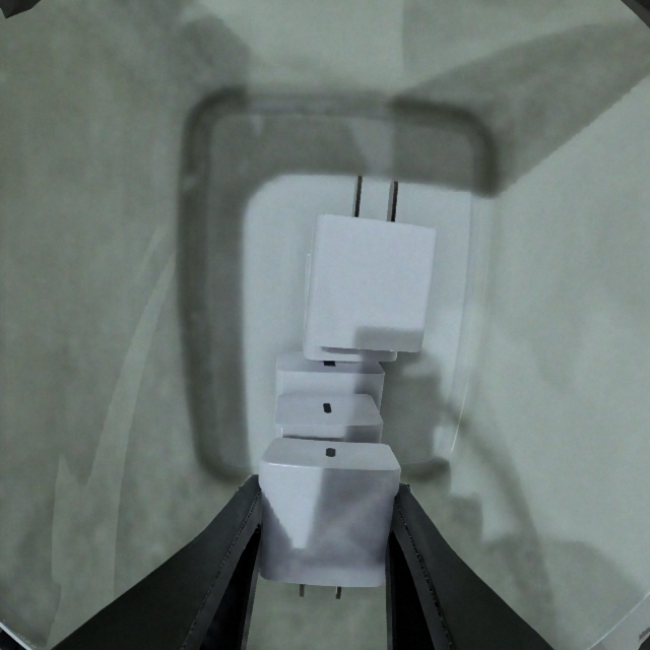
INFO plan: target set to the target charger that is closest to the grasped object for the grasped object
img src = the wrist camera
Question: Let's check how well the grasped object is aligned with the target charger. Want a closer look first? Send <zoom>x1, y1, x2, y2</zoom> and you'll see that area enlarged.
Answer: <zoom>230, 370, 470, 610</zoom>
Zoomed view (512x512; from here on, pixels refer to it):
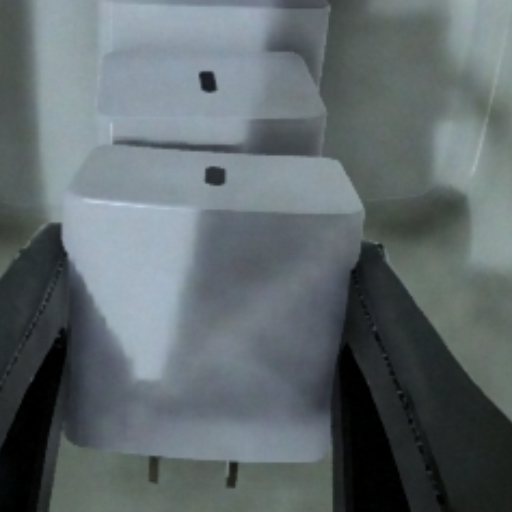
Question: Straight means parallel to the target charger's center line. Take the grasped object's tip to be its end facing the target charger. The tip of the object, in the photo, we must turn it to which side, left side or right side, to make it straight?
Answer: left
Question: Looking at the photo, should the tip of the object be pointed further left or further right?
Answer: It should be pointed further left.
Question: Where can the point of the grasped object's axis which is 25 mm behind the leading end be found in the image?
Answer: (203, 345)
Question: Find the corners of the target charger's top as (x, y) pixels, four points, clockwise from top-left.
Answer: (98, 117), (326, 116), (299, 293), (105, 297)
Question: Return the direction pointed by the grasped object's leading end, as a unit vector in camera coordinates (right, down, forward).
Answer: [0.03, 0.06, 1.00]
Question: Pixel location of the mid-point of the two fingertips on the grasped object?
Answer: (208, 263)
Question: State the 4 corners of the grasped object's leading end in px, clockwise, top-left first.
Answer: (98, 141), (334, 155), (308, 373), (93, 359)
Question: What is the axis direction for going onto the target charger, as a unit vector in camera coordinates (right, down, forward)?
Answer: [-0.07, -0.25, 0.97]
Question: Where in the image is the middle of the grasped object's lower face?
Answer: (208, 268)
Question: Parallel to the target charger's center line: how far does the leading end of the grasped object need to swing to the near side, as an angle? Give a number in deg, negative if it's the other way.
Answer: 18
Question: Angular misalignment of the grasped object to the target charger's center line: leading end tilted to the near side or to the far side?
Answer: Far side
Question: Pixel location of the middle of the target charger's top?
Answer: (208, 217)
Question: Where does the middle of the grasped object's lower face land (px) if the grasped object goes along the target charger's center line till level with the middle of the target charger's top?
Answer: (202, 219)
